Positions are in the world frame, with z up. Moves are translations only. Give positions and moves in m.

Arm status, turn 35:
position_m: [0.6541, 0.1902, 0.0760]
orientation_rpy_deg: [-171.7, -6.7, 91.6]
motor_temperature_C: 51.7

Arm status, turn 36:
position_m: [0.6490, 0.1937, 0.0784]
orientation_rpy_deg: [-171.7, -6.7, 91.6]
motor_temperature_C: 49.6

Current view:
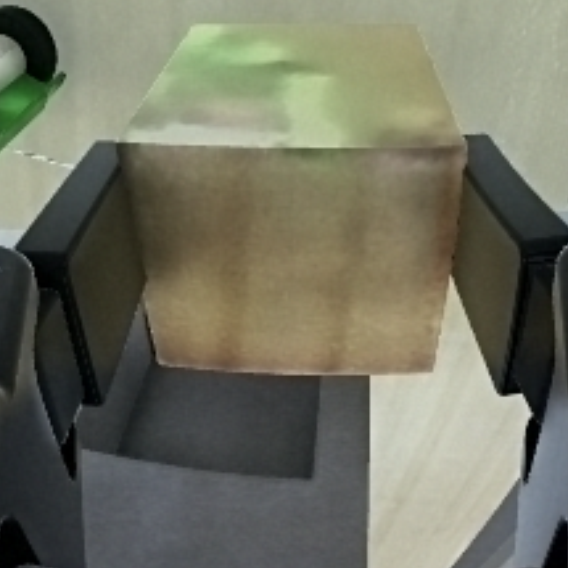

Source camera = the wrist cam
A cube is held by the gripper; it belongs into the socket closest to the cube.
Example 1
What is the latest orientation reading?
[-171.7, -6.7, 91.6]

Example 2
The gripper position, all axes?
[0.6490, 0.1937, 0.0784]
